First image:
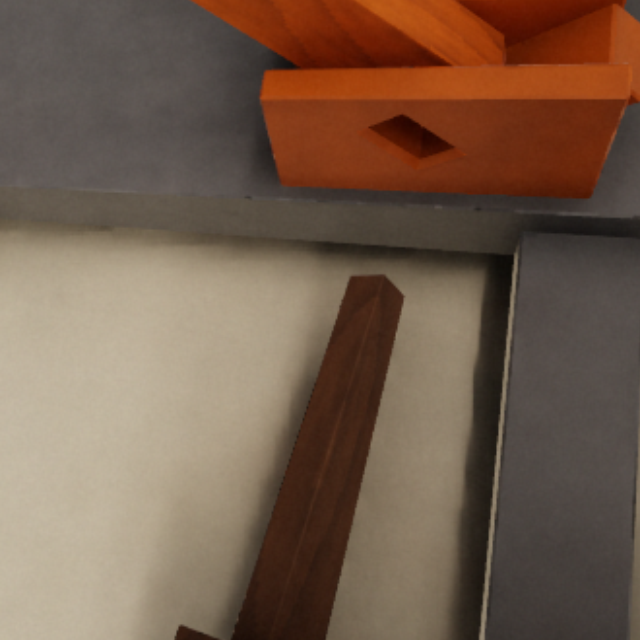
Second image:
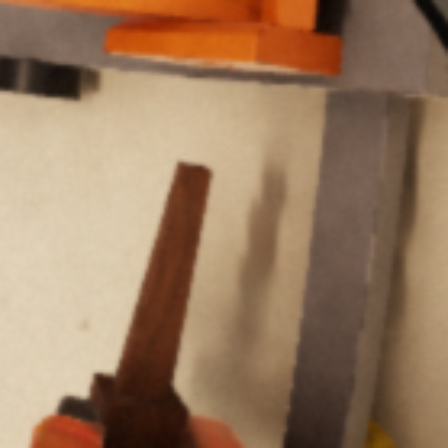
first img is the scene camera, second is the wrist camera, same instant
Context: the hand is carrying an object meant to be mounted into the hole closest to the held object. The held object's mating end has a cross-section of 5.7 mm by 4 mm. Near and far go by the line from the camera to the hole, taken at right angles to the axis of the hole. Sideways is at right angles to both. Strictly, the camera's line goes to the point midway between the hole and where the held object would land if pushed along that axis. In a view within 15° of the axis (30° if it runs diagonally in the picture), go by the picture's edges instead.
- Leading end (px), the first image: (377, 284)
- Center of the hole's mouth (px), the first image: (410, 142)
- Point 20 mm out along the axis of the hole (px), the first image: (389, 313)
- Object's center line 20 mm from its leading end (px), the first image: (328, 460)
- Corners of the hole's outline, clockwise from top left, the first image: (363, 132), (401, 118), (457, 151), (417, 164)
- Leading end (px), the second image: (195, 165)
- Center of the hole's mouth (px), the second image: (204, 62)
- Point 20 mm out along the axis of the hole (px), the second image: (192, 190)
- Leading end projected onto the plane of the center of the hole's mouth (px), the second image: (204, 62)
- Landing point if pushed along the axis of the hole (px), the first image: (394, 149)

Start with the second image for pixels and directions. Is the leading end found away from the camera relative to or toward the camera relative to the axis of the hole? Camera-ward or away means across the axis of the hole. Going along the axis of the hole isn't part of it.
Away

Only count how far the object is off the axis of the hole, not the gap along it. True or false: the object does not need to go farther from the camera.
True

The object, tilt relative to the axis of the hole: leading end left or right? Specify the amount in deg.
Right, 8 degrees

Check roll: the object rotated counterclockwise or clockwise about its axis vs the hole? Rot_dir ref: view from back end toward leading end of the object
Clockwise

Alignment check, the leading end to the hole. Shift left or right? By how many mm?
0 mm

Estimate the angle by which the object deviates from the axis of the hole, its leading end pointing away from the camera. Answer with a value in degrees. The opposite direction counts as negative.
-1
